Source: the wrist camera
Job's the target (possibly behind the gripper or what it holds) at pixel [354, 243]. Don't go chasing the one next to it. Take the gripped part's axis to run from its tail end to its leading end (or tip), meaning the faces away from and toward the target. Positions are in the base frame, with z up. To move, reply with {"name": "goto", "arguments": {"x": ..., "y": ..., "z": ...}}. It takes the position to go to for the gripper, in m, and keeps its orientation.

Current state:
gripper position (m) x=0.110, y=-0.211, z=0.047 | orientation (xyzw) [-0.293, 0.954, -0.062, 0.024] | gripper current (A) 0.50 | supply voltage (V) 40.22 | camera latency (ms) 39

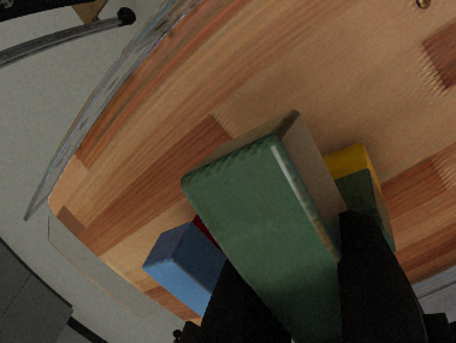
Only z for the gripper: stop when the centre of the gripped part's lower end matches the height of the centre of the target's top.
{"name": "goto", "arguments": {"x": 0.110, "y": -0.211, "z": 0.038}}
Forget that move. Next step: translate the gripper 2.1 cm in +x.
{"name": "goto", "arguments": {"x": 0.131, "y": -0.211, "z": 0.047}}
